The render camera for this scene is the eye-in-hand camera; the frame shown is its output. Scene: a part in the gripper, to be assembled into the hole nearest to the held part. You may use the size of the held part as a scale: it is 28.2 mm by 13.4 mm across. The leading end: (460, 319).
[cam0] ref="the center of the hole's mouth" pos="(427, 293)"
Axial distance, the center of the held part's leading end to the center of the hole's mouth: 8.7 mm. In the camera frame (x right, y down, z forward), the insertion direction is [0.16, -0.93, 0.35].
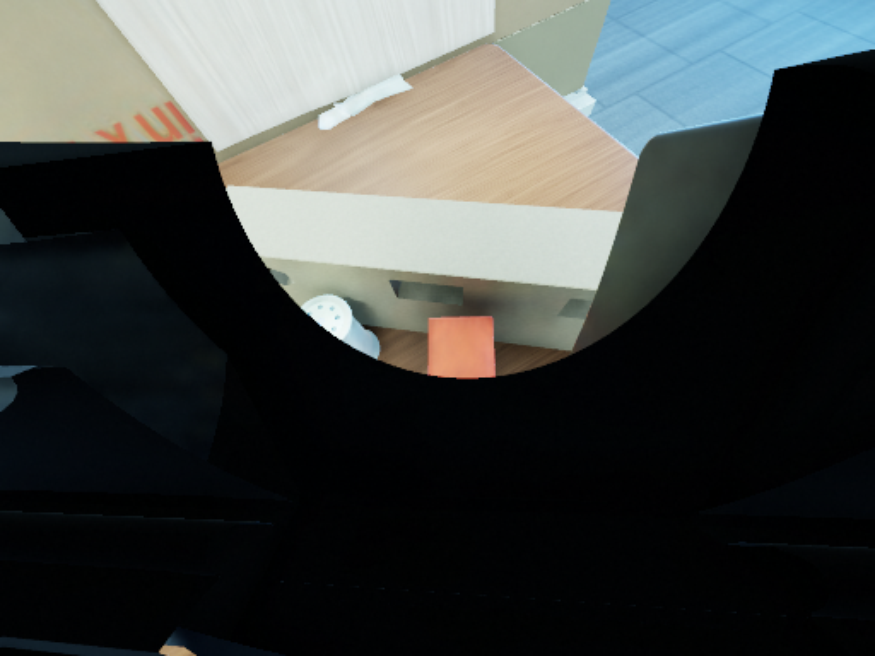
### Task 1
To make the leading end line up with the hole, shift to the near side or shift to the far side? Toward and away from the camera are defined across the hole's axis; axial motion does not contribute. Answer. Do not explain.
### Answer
near side
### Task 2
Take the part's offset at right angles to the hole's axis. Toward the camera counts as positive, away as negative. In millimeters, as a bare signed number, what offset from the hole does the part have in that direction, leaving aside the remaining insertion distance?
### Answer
-4.1
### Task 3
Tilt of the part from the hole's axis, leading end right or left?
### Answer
left
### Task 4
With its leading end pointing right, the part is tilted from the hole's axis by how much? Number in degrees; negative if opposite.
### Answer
-9.7
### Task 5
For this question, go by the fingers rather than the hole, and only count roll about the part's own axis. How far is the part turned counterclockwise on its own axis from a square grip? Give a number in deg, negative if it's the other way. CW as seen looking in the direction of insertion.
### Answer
-2.3
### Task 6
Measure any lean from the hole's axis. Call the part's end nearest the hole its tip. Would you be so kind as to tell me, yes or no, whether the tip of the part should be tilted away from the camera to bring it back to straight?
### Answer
Yes
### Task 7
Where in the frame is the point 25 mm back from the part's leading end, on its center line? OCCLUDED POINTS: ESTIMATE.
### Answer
(461, 375)
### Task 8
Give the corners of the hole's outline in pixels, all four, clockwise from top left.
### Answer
(388, 279), (463, 287), (462, 305), (396, 298)
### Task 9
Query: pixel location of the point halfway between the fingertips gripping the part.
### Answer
(459, 410)
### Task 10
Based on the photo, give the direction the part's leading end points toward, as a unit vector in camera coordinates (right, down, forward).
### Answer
[-0.01, -0.99, 0.17]
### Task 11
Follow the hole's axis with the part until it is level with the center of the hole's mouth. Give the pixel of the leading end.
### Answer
(462, 302)
